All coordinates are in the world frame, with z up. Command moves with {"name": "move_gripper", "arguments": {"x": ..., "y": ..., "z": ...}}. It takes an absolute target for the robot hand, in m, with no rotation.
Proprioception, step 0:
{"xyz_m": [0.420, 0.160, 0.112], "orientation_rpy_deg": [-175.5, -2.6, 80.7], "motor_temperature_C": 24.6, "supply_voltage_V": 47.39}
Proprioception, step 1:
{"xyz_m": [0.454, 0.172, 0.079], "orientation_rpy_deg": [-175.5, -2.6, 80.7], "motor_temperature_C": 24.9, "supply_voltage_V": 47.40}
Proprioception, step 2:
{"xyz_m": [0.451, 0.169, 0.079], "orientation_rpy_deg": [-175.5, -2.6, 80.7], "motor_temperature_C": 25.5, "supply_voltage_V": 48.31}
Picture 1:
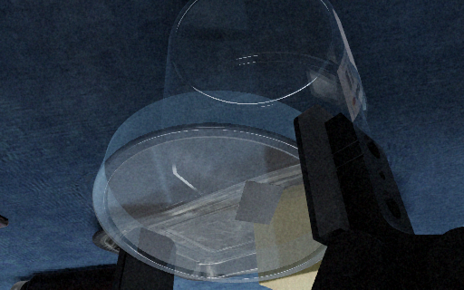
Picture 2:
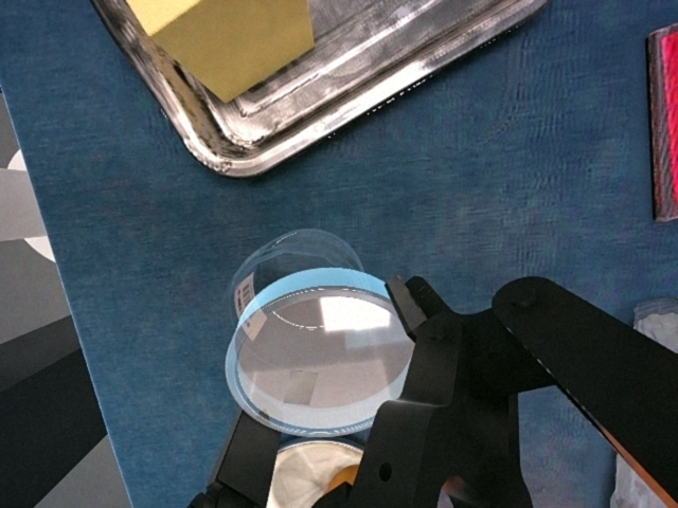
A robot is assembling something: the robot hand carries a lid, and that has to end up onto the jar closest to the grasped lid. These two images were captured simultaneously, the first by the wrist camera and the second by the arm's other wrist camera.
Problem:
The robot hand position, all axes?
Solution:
[0.451, 0.169, 0.079]
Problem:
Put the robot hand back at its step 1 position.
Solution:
{"name": "move_gripper", "arguments": {"x": 0.454, "y": 0.172, "z": 0.079}}
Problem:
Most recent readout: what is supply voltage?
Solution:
48.31 V
